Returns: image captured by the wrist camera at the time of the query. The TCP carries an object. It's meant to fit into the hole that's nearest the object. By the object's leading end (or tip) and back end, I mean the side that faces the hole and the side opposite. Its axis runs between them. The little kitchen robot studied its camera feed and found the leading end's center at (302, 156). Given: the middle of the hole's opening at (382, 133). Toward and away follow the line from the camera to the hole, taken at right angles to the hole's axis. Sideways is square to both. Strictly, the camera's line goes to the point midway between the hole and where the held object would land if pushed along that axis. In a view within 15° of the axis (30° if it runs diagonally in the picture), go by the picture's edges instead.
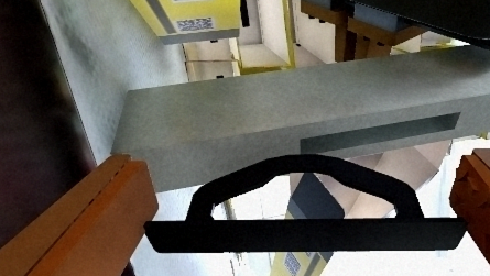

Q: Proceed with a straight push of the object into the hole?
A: Not yet. Swing the object's back end 12 deg right and 7 deg to the far side, pivoting on its leading end. Shift the object 22.8 mm right and 24.3 mm to the far side. Then push it straight in.
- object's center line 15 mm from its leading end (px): (303, 201)
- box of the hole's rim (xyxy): [299, 111, 461, 156]
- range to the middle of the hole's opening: 11.2 cm
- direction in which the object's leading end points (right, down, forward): [0.00, -0.68, 0.73]
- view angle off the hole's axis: 47 deg
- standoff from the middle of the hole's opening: 16.4 mm
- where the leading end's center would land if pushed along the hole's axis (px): (288, 119)
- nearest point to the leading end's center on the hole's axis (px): (405, 167)
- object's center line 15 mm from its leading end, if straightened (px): (319, 200)
